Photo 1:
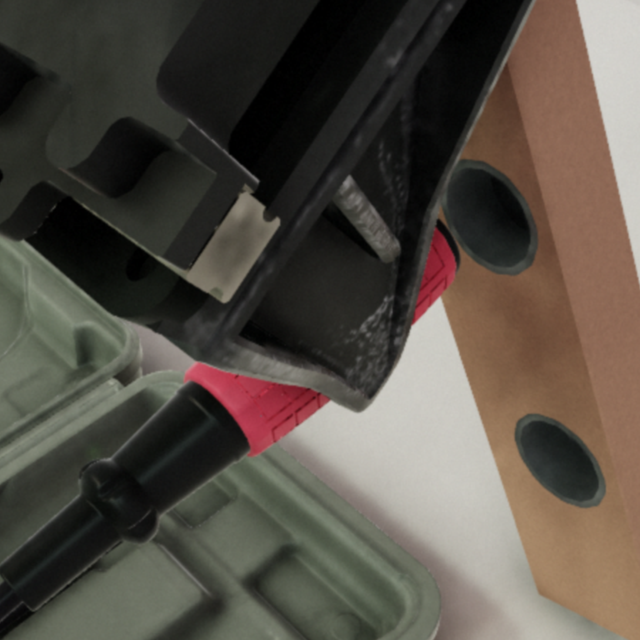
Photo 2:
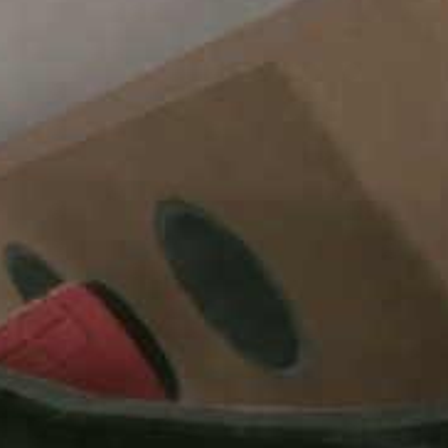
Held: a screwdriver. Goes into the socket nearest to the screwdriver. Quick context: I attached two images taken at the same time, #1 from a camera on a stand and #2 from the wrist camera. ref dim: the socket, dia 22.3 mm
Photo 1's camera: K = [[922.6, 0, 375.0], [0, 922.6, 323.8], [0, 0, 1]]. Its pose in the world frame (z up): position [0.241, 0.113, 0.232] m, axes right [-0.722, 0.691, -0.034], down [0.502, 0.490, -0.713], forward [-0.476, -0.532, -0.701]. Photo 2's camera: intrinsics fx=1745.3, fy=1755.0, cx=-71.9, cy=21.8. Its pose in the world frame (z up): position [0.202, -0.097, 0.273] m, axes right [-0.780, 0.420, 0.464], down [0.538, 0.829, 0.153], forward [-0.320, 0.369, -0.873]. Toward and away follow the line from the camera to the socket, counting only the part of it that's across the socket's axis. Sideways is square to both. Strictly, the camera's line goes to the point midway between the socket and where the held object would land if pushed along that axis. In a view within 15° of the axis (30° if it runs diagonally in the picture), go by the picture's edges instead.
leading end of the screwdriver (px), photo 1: (431, 235)
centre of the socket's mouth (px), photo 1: (487, 218)
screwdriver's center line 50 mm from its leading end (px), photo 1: (243, 396)
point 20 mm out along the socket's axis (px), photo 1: (417, 265)
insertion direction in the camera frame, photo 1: [0.72, -0.50, 0.48]
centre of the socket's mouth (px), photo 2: (229, 290)
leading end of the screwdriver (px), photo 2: (143, 331)
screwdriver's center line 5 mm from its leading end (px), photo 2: (108, 357)
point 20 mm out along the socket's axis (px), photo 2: (101, 394)
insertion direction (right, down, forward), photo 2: [0.78, -0.54, 0.32]
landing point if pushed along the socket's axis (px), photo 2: (222, 268)
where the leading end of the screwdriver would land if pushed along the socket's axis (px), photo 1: (473, 208)
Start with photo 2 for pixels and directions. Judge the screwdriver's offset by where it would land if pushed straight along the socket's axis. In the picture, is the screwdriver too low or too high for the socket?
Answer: It's too high in the picture.
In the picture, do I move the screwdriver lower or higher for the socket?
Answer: Move it lower in the picture.
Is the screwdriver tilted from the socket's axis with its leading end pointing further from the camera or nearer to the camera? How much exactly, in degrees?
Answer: nearer, 7°
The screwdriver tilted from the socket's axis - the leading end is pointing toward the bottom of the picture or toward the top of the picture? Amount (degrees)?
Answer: down, 2°
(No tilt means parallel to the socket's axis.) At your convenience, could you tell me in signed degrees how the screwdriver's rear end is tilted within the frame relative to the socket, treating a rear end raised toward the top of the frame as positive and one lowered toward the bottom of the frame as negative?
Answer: +2°
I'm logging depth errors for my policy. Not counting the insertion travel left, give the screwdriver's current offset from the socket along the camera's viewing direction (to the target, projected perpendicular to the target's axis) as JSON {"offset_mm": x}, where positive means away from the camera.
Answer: {"offset_mm": -2.8}
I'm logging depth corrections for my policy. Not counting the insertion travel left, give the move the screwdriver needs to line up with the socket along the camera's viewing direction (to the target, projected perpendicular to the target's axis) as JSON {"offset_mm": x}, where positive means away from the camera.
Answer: {"offset_mm": 2.8}
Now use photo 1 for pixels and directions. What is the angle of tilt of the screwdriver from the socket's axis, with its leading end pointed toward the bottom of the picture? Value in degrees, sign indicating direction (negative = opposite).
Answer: -6
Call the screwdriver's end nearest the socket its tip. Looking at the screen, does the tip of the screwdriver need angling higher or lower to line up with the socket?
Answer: Lower
